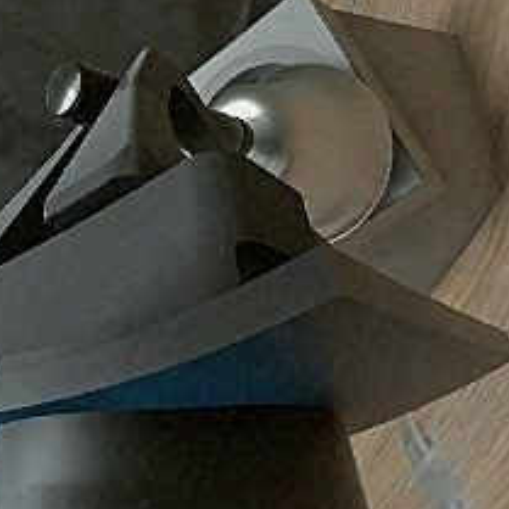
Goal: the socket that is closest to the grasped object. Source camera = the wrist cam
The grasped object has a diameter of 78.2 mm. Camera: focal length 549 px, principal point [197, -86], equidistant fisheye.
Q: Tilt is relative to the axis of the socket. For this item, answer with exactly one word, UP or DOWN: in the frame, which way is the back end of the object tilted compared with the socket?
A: DOWN
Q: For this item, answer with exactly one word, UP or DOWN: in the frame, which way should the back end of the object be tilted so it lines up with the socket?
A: UP
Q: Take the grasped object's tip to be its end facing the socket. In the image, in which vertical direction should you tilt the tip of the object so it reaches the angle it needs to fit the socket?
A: Down
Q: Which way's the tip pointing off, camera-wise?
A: Away from the camera.
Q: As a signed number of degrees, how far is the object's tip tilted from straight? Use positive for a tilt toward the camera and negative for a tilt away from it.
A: -5°
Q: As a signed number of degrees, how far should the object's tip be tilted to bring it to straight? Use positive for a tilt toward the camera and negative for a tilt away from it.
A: +5°
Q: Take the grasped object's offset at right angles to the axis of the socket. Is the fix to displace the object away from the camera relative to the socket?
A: Yes
